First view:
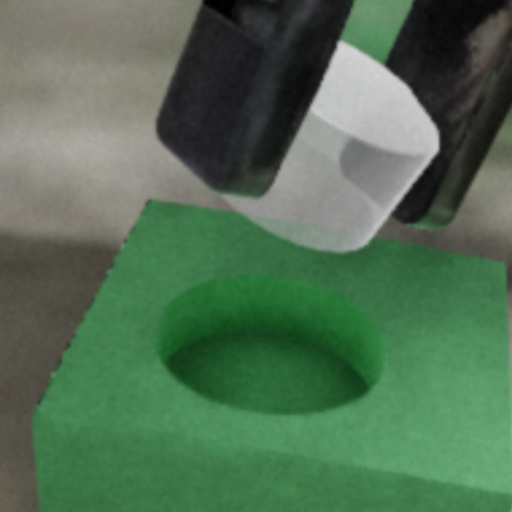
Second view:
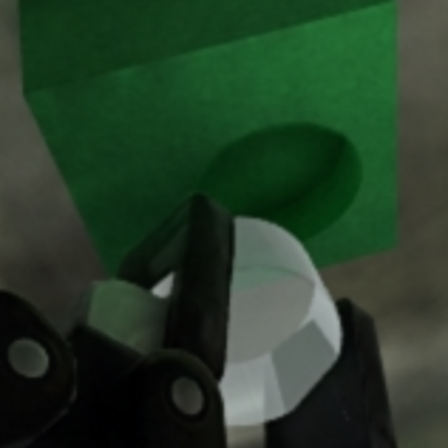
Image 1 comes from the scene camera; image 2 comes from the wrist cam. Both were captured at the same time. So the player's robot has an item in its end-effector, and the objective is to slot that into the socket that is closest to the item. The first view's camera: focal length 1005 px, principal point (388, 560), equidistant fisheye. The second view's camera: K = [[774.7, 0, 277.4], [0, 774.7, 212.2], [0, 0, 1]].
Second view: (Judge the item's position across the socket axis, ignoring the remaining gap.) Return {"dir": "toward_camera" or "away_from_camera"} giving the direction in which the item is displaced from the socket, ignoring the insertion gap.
{"dir": "away_from_camera"}
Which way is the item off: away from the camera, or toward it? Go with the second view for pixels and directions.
away
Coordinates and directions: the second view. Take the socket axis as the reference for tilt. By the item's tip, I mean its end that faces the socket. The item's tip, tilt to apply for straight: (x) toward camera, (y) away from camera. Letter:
x
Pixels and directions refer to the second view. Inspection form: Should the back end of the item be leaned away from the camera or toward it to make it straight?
The back end should be leaned 22.0° away from the camera.
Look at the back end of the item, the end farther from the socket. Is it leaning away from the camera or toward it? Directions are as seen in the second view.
Toward it
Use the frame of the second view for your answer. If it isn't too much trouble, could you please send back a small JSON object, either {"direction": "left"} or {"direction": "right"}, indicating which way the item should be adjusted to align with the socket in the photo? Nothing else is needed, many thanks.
{"direction": "right"}
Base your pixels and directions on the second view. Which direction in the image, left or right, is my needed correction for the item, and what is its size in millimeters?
Right, 13.4 mm
